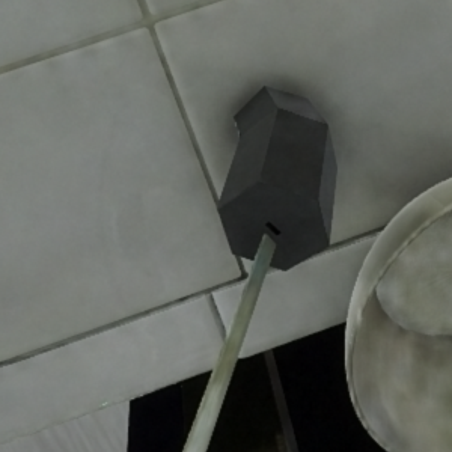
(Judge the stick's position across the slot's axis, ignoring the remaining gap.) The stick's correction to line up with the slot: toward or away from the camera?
Toward

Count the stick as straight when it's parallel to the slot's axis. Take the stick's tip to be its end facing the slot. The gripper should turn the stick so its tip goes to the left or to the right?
So the tip goes to the left.

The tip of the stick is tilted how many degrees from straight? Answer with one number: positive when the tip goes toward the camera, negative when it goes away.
-4.2°

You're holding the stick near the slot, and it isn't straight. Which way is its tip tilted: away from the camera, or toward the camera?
away

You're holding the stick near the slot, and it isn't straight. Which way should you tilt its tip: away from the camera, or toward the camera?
toward
